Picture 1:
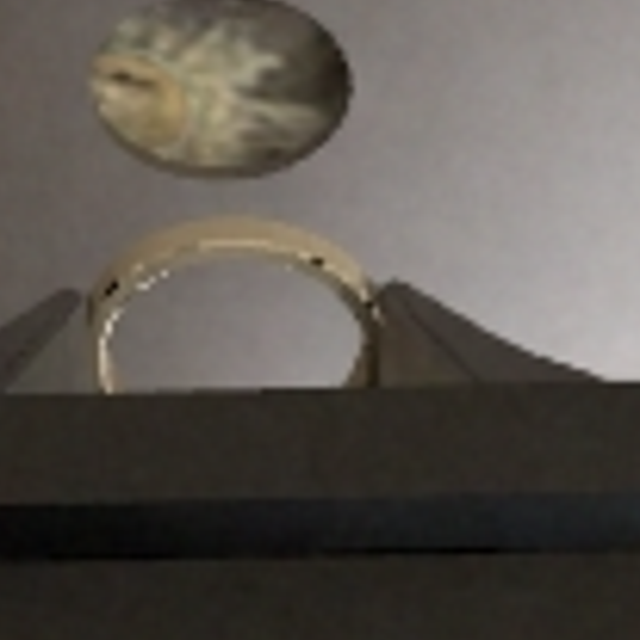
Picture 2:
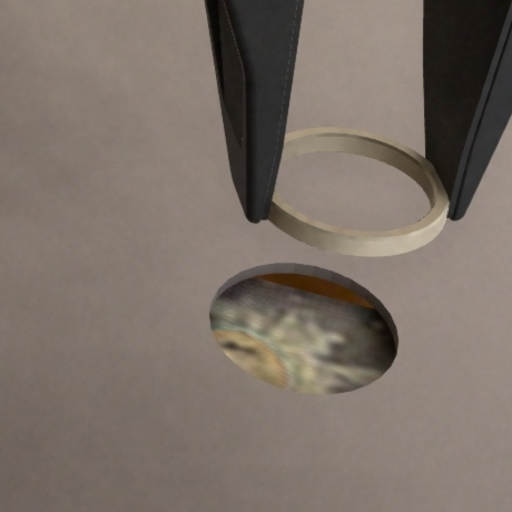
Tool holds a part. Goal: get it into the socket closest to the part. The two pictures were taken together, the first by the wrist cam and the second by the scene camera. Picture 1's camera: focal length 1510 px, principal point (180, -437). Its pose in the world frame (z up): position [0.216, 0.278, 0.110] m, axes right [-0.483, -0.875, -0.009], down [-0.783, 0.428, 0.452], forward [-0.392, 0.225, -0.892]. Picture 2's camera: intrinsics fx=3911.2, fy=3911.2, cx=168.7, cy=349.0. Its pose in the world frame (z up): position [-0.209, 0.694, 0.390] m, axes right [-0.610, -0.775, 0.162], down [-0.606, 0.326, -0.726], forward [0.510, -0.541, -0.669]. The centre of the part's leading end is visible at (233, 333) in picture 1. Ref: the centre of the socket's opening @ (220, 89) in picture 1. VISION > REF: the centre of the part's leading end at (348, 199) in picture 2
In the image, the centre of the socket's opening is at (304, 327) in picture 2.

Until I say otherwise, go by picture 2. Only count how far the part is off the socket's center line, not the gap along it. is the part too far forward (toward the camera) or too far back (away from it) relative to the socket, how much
too far forward, 2.2 mm
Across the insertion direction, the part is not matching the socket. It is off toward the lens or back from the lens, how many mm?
Toward the lens, 2.2 mm.
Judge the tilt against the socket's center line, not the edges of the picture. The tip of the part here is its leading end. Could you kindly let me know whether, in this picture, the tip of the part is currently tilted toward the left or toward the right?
The tip is tilted toward the right.
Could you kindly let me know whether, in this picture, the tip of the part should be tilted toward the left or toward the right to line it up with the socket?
The tip should be tilted toward the left.
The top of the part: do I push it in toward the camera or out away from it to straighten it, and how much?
In toward the camera, 6 degrees
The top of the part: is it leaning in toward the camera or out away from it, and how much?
Out away from the camera, 6 degrees
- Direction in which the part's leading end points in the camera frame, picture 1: [0.01, -0.35, 0.94]
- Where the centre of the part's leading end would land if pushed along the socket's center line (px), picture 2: (312, 339)
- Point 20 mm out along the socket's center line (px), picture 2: (328, 233)
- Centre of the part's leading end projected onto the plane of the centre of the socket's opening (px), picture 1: (227, 106)
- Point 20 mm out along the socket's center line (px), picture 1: (223, 235)
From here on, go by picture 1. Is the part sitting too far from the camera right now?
Yes
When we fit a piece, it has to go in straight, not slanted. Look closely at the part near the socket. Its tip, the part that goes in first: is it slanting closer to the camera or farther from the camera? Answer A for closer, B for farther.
B
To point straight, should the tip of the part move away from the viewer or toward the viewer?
toward
